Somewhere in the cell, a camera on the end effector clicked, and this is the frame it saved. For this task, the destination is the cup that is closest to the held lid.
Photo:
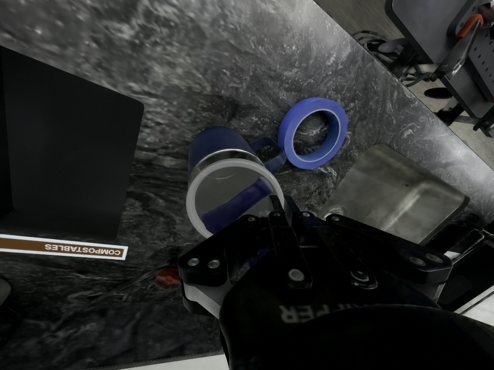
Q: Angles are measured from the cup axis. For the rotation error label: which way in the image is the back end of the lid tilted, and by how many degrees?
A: Left, 11.4°
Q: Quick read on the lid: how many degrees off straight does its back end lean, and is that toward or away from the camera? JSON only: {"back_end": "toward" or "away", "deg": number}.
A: {"back_end": "toward", "deg": 11.6}
